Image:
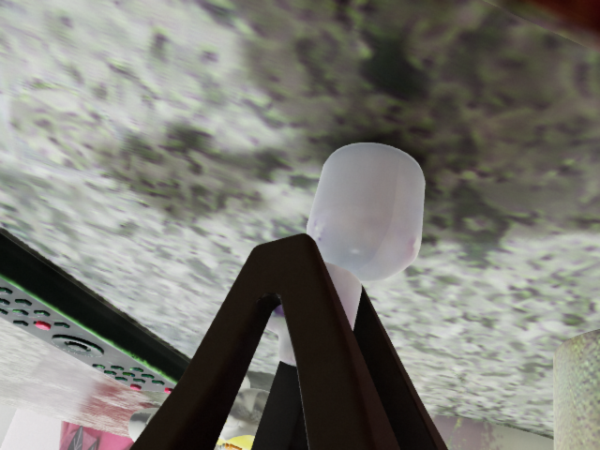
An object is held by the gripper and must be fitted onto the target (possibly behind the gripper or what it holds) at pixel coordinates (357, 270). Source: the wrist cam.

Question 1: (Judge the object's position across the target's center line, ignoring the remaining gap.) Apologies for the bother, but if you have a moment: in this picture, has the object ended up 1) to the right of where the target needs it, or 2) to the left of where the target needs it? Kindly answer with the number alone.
2
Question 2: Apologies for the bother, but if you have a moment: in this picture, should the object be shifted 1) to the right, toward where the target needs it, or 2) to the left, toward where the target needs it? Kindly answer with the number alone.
1
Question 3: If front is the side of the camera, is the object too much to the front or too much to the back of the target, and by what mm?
Too much to the front, 9 mm.
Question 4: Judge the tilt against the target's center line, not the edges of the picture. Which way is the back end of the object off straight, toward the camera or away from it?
Away from the camera, by 5°.
